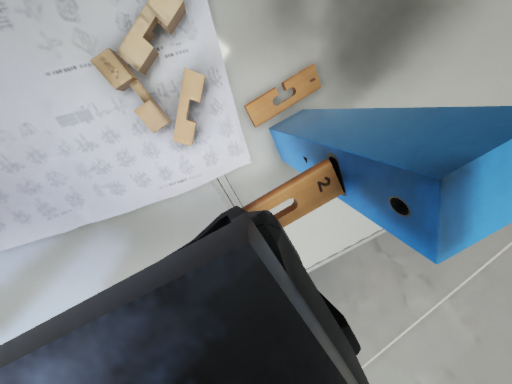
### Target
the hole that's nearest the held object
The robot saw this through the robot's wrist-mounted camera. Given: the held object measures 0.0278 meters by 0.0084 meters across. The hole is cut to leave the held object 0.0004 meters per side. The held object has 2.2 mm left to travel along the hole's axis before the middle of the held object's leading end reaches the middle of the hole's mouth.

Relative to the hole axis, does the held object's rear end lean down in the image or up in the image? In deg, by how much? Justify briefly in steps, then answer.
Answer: Leading end at (334, 176)
30 mm back along its center line: (295, 198)
If it were straight, that would be at (295, 197)
The difference has a component of 0.9 px down in the image
At about 1.47 px/mm, that's 0.9 / 1.47 = 0.6 mm
Its rear end leans asin(0.6 / 30) = 1° that way, so its leading end points up in the image
Answer: 1° down
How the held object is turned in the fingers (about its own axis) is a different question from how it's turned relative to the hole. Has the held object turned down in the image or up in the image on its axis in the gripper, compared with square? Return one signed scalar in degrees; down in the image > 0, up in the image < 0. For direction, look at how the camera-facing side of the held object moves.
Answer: -1
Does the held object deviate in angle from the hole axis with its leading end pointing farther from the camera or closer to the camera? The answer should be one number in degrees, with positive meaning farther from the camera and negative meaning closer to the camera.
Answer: -5
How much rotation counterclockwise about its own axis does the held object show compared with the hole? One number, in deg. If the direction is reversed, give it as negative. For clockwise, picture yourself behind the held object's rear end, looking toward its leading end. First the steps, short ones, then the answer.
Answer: Across its leading end, its midline runs from (326, 158) to (341, 192)
Matched to the hole, that would run from (328, 159) to (339, 191)
So it's rolled about 8° counterclockwise
Answer: 8
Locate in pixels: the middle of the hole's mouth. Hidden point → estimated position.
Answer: (337, 175)
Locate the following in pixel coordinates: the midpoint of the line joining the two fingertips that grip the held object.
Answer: (242, 226)
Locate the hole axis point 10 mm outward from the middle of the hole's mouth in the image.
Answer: (324, 182)
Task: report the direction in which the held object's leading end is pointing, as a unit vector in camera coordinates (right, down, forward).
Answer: [0.86, -0.51, -0.07]
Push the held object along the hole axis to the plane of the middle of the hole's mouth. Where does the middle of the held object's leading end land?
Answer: (337, 174)
